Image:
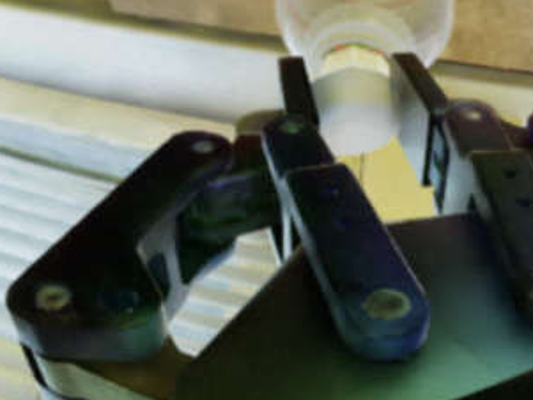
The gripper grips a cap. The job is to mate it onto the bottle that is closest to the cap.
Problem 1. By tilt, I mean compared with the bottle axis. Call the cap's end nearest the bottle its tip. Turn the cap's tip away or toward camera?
away
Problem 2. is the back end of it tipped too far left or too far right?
right
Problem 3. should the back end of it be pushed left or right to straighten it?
left
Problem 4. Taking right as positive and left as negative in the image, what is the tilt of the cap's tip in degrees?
-14°
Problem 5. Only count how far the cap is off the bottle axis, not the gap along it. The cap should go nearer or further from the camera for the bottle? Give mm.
Further, 3 mm.
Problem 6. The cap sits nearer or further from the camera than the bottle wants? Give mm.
Nearer, 3 mm.
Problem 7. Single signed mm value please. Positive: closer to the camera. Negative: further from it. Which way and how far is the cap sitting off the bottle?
3
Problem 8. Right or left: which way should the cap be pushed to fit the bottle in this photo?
It should be pushed to the right.
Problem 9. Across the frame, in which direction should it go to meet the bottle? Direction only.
right
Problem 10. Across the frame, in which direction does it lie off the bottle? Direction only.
left
